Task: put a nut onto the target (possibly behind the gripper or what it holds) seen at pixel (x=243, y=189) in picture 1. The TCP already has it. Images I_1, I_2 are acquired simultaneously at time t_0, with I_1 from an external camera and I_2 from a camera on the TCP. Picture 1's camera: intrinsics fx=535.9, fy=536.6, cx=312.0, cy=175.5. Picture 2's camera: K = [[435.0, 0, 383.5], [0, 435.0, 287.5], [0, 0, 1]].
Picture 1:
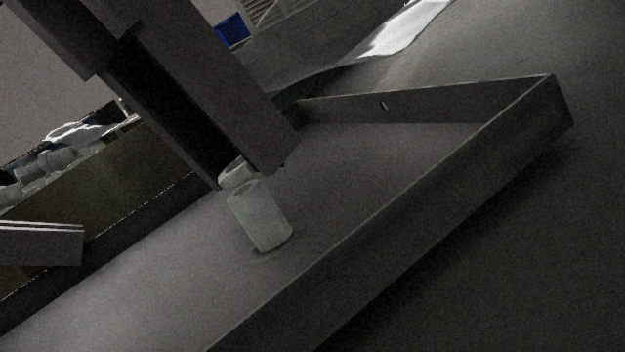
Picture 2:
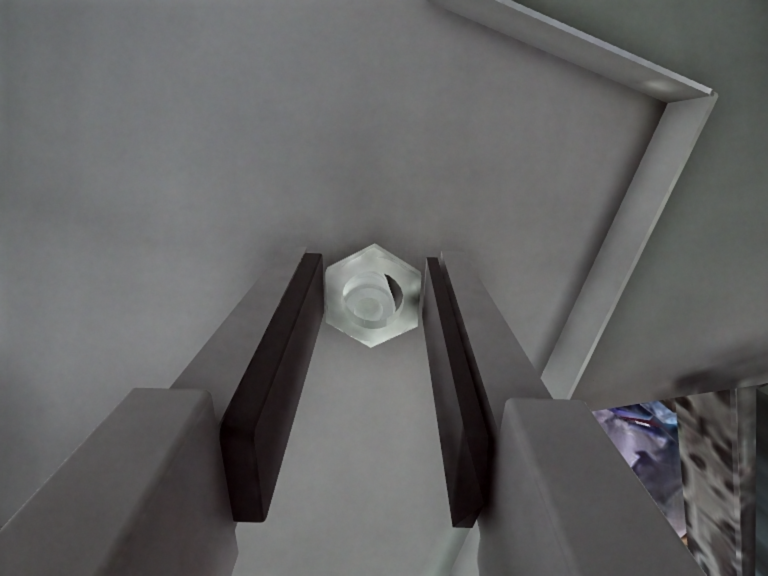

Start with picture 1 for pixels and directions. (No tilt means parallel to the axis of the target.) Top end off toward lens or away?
away

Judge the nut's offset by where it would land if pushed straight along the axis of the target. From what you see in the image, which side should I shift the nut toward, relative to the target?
The left

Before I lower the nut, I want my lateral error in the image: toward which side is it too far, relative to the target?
The right.

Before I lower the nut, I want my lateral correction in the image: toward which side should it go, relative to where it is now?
The left.

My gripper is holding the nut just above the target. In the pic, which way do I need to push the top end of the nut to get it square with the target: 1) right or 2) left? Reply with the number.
1

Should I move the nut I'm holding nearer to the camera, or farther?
I should move it nearer.

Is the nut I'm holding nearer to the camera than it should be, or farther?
It's farther than it should be.

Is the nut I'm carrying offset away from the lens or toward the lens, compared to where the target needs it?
It's offset away from the lens.
